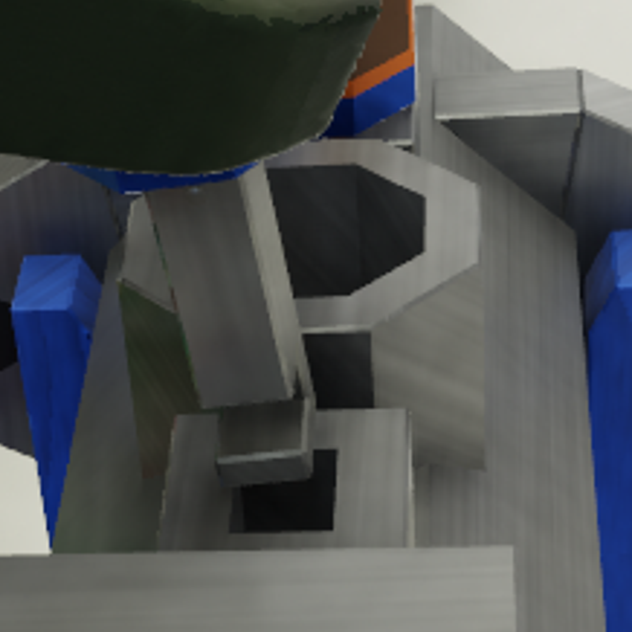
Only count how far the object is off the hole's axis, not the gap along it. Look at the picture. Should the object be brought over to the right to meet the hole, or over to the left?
right
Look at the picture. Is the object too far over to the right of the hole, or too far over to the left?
left
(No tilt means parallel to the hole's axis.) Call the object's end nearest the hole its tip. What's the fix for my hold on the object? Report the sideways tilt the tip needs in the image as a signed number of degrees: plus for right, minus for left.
-6°
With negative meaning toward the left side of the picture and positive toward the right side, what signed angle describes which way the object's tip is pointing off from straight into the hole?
+6°
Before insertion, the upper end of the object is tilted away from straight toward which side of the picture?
Left
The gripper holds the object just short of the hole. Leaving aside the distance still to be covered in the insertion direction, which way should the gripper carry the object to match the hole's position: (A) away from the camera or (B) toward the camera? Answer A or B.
B
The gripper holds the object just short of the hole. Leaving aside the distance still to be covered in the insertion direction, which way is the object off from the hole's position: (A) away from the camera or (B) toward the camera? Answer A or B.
A
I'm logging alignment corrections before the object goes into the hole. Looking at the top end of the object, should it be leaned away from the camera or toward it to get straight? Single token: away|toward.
away
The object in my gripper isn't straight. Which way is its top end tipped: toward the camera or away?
Toward the camera.
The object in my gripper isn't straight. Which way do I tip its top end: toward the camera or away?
Away from the camera.
